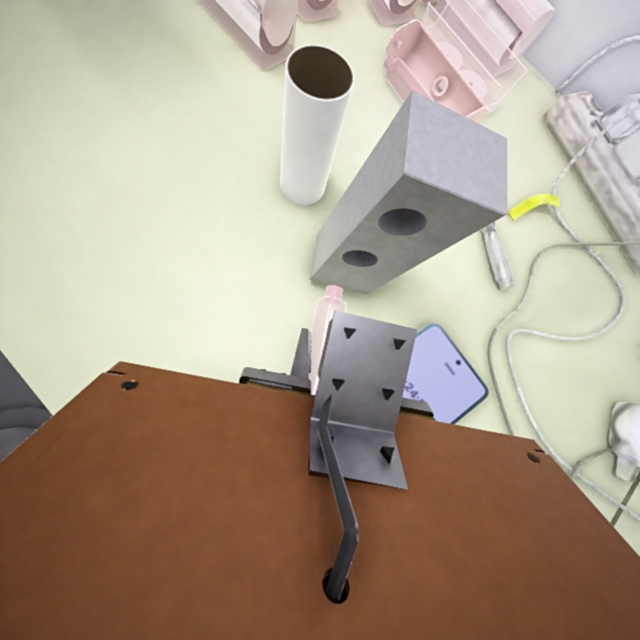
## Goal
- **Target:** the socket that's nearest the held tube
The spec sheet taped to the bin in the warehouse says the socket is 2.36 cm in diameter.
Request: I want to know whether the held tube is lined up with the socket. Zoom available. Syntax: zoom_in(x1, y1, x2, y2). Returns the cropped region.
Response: zoom_in(270, 220, 420, 370)
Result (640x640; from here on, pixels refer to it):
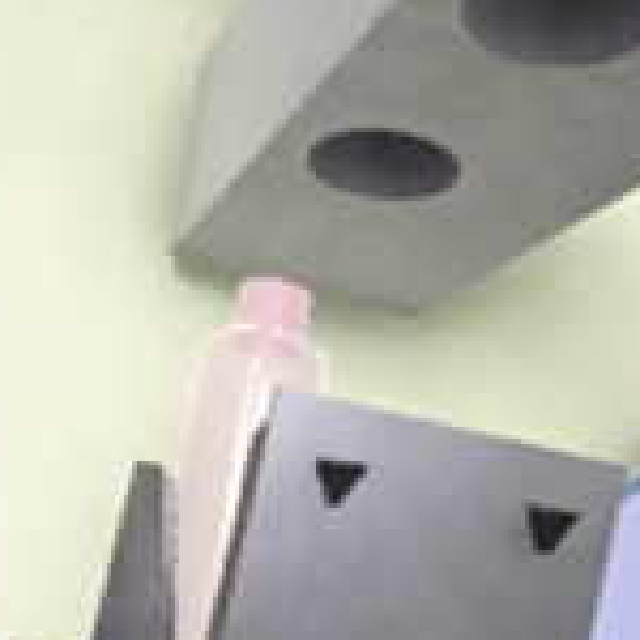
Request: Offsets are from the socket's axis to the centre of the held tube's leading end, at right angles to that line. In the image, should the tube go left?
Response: No
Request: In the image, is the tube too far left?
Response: Yes
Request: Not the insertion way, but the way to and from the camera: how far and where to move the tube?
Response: 4 mm closer to the camera
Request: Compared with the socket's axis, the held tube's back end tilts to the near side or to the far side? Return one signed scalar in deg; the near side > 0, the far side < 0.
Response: -1
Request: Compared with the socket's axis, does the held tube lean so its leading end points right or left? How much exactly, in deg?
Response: right, 2°
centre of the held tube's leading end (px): (276, 290)
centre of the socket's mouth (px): (383, 166)
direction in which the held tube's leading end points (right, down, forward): [0.19, -0.96, 0.21]
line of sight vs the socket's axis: 64°
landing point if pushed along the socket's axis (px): (294, 168)
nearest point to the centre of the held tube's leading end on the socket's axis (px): (366, 292)
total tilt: 2°
